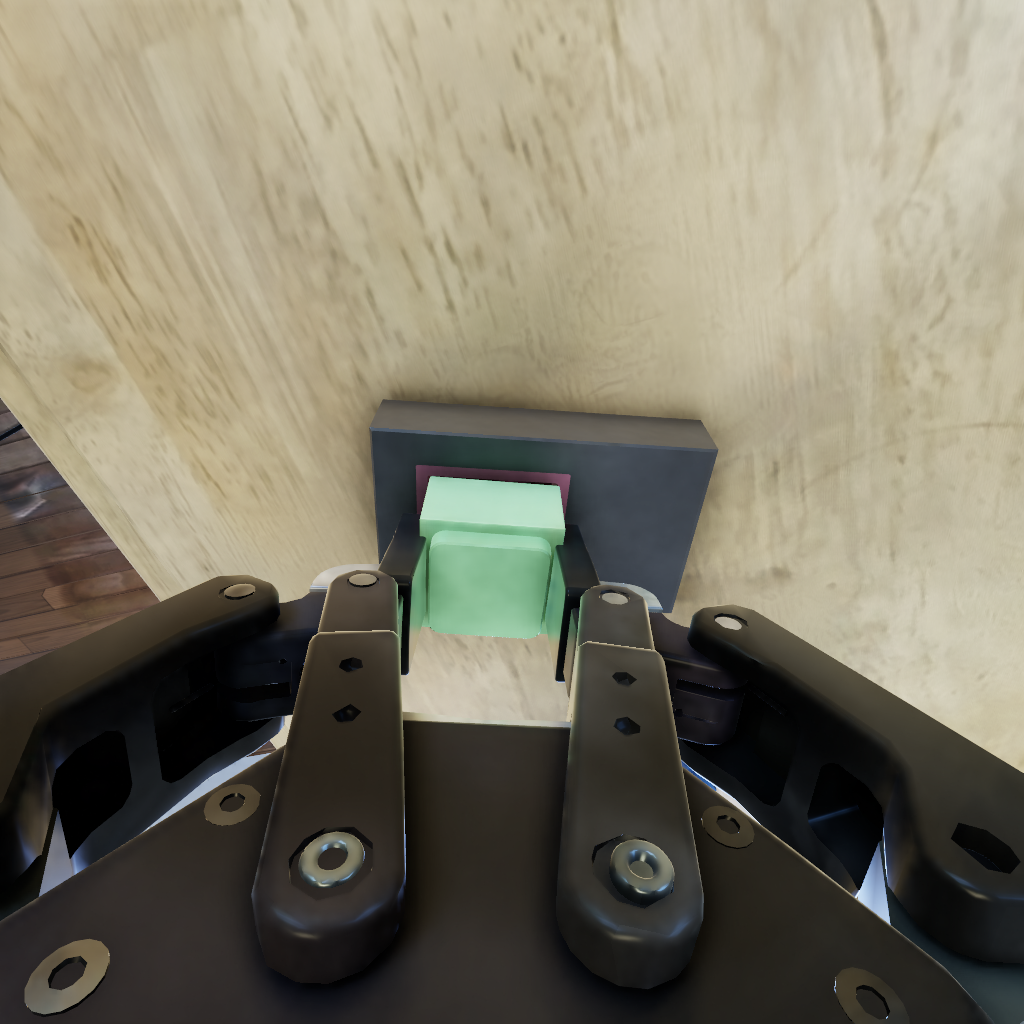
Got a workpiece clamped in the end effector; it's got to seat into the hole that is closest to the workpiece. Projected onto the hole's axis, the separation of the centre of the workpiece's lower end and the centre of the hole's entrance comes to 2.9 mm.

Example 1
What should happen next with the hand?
Shift the workpiece 1.7 mm away from the viewer. Then guide it straight in.
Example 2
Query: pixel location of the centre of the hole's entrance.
[490, 532]
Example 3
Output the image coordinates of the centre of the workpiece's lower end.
[490, 533]
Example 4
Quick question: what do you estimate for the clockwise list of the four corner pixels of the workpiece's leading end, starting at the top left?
[429, 475], [559, 485], [544, 585], [428, 577]
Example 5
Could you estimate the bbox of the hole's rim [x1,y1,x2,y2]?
[427, 475, 558, 583]
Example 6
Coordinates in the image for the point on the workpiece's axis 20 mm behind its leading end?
[488, 583]
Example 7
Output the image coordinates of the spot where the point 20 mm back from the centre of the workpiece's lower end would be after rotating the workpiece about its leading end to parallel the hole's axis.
[487, 584]
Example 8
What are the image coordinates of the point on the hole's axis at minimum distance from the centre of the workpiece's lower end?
[489, 539]
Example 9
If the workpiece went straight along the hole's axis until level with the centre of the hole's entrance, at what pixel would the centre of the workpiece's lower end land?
[491, 527]
